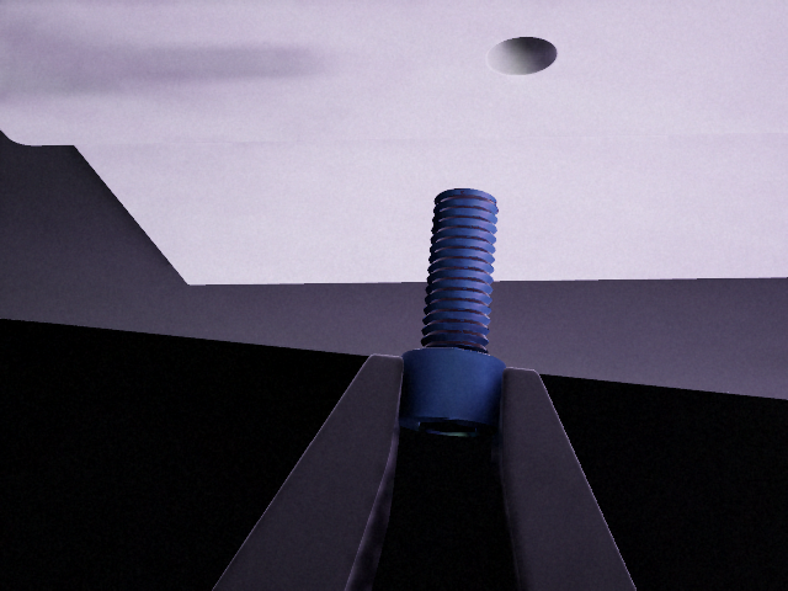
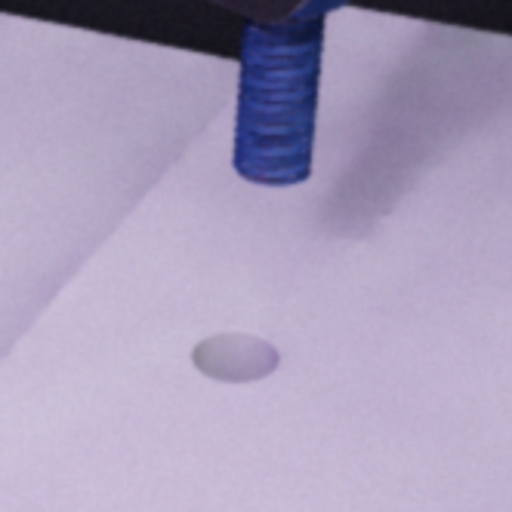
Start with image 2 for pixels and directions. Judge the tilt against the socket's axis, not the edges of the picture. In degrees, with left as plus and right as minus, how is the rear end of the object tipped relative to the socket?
-2°
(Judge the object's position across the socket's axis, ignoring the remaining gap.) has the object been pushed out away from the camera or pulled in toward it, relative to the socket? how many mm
pushed out away from the camera, 7 mm
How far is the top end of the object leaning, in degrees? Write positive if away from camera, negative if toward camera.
+6°
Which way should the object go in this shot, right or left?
It should go left.
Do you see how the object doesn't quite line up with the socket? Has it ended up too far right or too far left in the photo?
It's ended up too far right.
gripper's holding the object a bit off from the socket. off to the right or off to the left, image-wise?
to the right
